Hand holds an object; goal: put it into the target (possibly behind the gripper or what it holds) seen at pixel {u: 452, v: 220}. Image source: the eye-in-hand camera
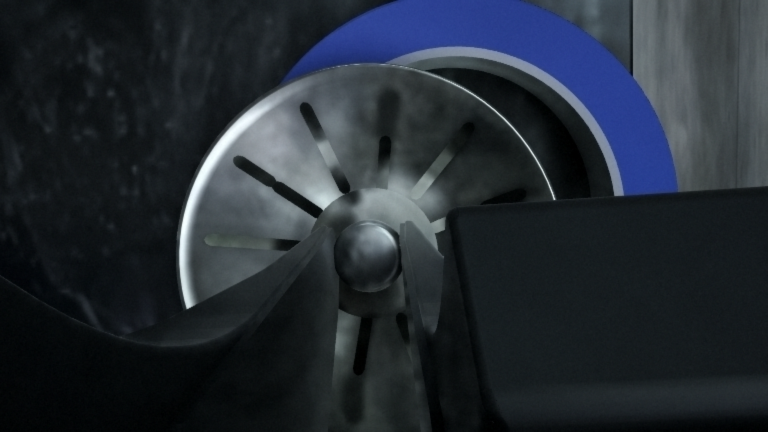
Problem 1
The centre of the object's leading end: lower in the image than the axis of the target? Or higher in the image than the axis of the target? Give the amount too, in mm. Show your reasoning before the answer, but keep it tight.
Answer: Leading end at [372, 251], target at [452, 220]
Gap along the axis ≈ 5.0 mm
Pushed straight in, it lands at [374, 248]
Its miss has a component of 28.9 px toward the bottom of the picture
Scale that way ≈ 4.09 px/mm
Offset = 28.9 / 4.09 = 7.1 mm
Answer: lower, 7.1 mm

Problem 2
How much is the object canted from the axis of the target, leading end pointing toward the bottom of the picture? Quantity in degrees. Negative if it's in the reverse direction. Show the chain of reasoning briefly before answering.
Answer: Leading end at [372, 251]
10 mm back along its center line: [370, 256]
If it were straight, that would be at [368, 259]
The difference has a component of 3.0 px toward the top of the picture
At about 4.46 px/mm, that's 3.0 / 4.46 = 0.7 mm
Its back end leans asin(0.7 / 10) = 4° that way, so its leading end points toward the bottom of the picture
Answer: 4
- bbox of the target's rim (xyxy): [295, 58, 616, 375]
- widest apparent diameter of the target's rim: 321 px
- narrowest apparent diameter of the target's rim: 315 px
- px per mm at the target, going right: 4.2
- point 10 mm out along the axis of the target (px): [454, 225]
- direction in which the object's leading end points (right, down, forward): [0.03, -0.05, 1.00]
